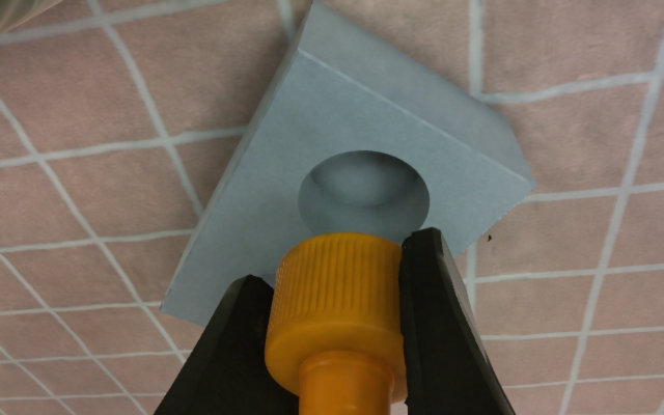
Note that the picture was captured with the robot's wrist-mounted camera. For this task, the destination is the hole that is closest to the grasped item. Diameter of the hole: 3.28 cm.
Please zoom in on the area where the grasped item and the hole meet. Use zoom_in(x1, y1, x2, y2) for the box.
zoom_in(190, 45, 560, 415)
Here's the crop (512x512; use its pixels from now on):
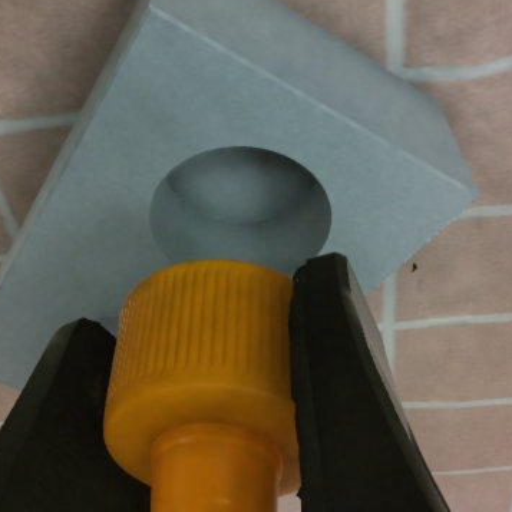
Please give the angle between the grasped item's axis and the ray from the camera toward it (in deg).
51 degrees
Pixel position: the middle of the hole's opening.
(239, 223)
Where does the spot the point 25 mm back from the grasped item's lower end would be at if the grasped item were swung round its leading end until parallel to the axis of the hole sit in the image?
(215, 490)
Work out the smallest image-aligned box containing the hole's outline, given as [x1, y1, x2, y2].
[149, 146, 331, 286]
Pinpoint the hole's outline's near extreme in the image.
(242, 146)
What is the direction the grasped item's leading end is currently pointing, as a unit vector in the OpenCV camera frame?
[0.09, -0.67, 0.74]
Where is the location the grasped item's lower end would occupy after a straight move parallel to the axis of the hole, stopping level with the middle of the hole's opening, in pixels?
(227, 224)
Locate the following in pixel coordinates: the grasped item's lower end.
(222, 330)
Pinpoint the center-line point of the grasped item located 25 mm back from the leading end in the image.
(211, 493)
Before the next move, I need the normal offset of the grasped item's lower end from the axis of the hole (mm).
2.1 mm
